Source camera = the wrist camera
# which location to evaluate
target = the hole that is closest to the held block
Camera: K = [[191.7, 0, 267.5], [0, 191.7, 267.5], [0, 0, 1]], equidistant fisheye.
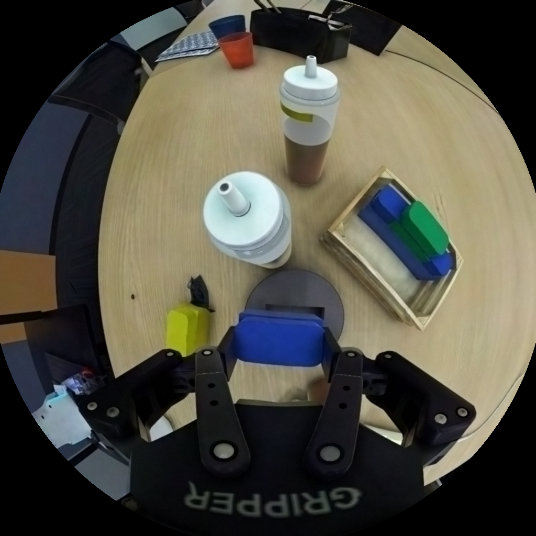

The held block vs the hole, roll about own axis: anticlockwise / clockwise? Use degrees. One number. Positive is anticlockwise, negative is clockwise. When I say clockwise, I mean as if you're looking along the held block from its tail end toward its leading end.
-1
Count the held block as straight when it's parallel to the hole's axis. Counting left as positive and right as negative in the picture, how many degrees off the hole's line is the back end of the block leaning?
-4°
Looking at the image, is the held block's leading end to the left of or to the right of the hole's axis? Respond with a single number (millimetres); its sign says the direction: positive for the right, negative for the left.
-14.0
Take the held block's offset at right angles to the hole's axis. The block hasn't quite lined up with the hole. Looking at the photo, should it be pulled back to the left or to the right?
It should be pulled back to the right.
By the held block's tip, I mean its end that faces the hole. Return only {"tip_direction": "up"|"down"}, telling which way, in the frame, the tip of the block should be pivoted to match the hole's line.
{"tip_direction": "up"}
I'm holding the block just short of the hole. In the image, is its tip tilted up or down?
Down
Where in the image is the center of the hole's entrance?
(294, 320)
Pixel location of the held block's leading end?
(279, 328)
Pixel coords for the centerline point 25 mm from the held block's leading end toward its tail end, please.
(279, 333)
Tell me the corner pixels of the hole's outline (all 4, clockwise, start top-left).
(265, 303), (324, 307), (321, 335), (263, 332)
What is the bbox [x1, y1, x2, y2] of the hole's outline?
[263, 303, 324, 335]
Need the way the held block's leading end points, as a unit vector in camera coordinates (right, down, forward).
[0.05, 0.13, 0.99]
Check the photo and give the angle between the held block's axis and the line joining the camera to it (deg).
11°
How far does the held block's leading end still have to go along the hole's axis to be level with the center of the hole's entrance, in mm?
Unclear when looking along the axis: about 13 to 35 mm. A look from the side would help.
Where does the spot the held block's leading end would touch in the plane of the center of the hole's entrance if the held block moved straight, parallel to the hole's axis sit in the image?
(281, 320)
